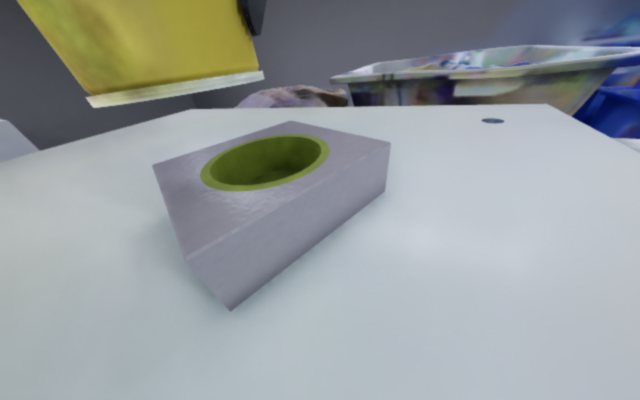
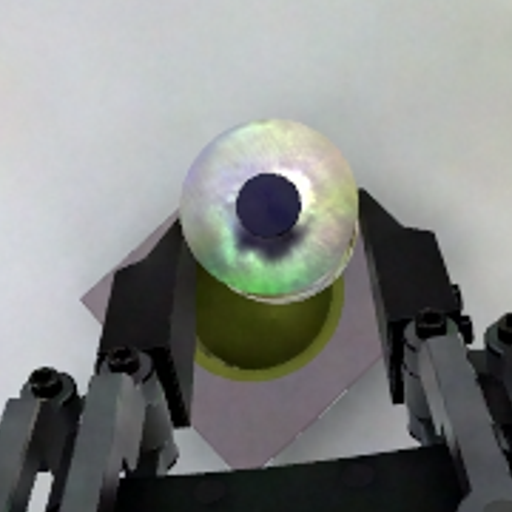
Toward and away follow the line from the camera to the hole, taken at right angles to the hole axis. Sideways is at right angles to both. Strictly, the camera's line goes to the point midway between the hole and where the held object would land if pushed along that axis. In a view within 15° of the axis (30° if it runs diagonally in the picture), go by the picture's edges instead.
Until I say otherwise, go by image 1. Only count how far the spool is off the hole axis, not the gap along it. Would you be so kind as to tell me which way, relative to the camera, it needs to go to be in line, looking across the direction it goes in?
Away from the camera

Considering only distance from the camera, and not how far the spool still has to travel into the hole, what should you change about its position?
Move it farther from the camera

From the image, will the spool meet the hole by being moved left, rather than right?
No
